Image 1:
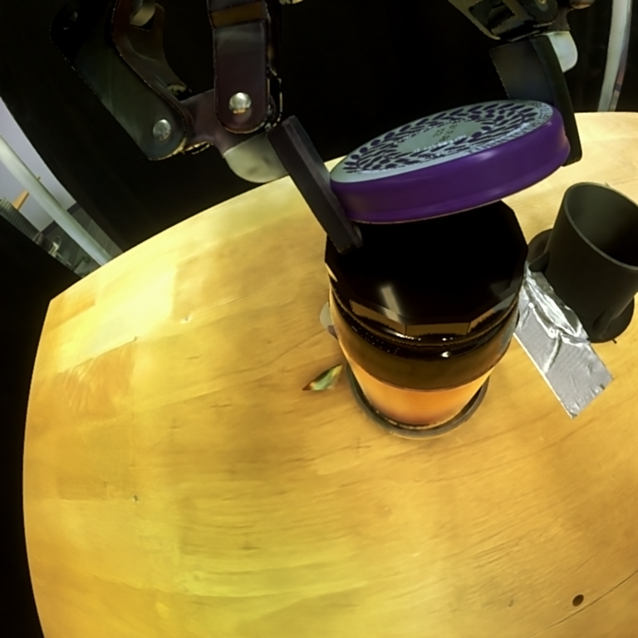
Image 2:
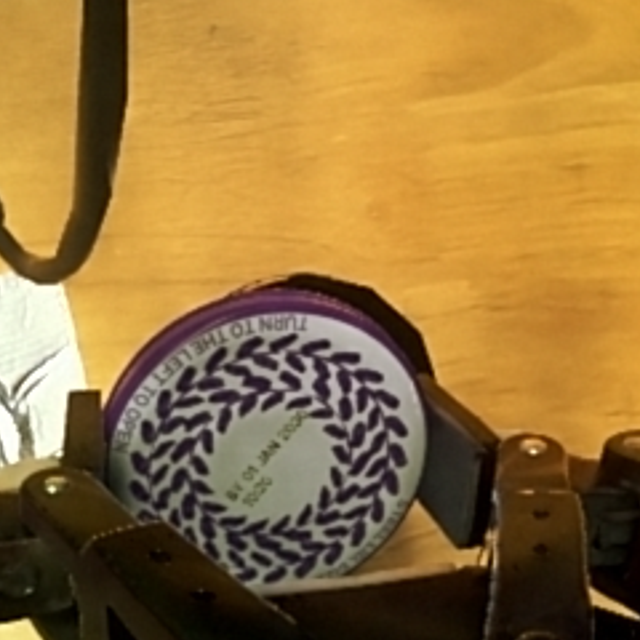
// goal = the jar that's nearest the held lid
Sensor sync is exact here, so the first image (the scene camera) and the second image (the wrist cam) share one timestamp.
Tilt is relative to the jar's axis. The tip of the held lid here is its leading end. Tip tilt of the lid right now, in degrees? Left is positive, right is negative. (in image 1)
-19°
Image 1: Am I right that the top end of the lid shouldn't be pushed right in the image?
No
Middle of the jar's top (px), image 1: (426, 231)
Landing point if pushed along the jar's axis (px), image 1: (446, 204)
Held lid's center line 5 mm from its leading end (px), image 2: (268, 459)
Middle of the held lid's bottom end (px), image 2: (263, 449)
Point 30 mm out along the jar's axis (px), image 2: (321, 403)
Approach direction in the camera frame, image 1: [0.26, 0.46, 0.85]
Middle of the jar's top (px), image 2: (309, 406)
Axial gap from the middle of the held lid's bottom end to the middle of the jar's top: 16 mm
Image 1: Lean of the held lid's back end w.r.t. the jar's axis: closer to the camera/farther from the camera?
Farther
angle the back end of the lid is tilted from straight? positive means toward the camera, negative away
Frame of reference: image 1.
-17°
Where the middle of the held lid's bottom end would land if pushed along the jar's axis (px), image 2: (262, 446)
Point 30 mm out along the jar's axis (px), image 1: (423, 139)
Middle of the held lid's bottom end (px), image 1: (448, 161)
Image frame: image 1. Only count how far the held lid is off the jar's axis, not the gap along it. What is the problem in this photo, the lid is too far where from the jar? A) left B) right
B
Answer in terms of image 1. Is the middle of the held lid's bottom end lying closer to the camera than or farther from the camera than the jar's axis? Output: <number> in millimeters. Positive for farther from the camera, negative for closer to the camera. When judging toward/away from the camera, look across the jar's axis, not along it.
12
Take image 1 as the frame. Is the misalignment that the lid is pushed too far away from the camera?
Yes
